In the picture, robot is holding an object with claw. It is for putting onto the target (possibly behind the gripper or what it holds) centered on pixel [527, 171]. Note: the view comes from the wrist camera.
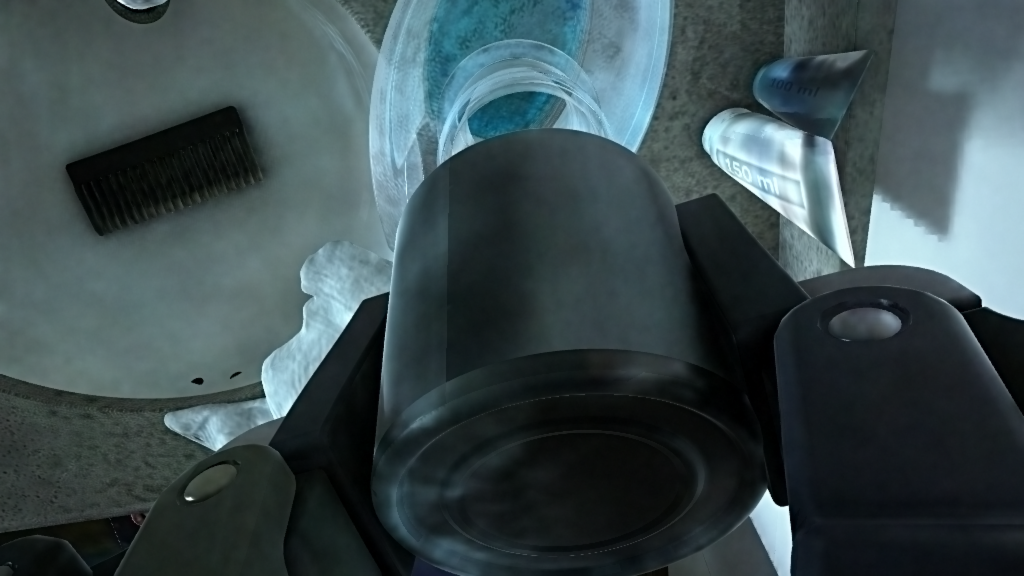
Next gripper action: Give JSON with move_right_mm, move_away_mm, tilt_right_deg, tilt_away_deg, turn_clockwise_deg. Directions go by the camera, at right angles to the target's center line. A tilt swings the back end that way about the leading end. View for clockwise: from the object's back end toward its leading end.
{"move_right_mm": 0.7, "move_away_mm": -3.3, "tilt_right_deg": 1, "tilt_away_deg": -14, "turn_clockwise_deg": 0}
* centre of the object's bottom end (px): (537, 254)
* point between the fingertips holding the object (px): (555, 305)
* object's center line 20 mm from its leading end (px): (550, 348)
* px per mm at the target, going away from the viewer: 4.9
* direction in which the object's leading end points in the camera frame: [-0.05, -0.65, 0.76]
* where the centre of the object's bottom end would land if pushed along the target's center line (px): (526, 187)
